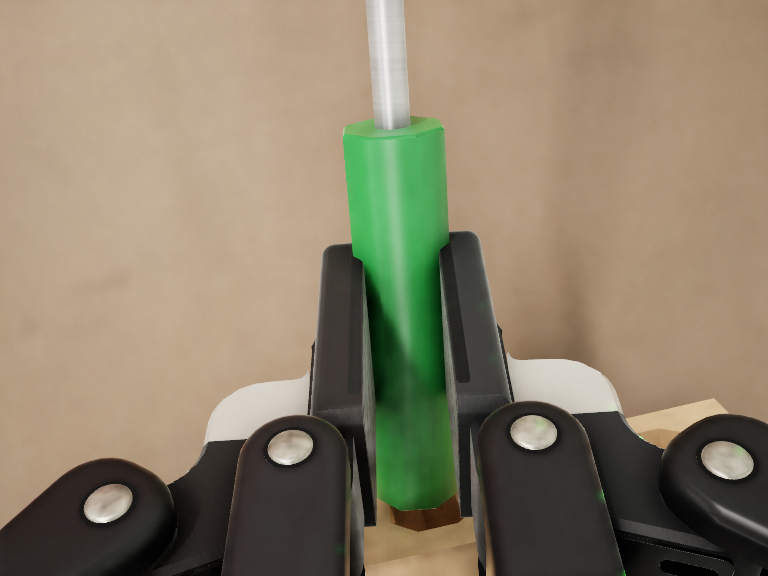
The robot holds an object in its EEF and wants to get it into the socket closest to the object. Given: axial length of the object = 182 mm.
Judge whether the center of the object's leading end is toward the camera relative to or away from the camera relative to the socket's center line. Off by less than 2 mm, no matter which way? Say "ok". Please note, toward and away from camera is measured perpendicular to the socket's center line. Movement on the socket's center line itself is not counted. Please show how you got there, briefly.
Leading end at (416, 485), socket at (435, 502)
Gap along the axis ≈ 2.2 mm
Pushed straight in, it lands at (419, 496)
Its miss has a component of 9.7 px away from the camera
Scale that way ≈ 3.01 px/mm
Offset = 9.7 / 3.01 = 3.2 mm
=> Away
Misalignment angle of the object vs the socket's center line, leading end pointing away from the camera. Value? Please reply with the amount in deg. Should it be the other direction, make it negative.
8
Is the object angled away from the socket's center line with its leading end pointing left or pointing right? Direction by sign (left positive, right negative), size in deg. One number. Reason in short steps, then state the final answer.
Leading end at (416, 485)
50 mm back along its center line: (397, 195)
If it were straight, that would be at (338, 195)
The difference has a component of 55.7 px right
At about 6.76 px/mm, that's 55.7 / 6.76 = 8.2 mm
Its rear end leans asin(8.2 / 50) = 9° that way, so its leading end points left
=> 9
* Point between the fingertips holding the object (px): (403, 289)
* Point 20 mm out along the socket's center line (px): (406, 391)
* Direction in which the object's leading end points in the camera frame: [0.07, 0.92, 0.38]
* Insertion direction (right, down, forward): [0.24, 0.94, 0.25]
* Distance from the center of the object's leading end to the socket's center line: 4.0 mm
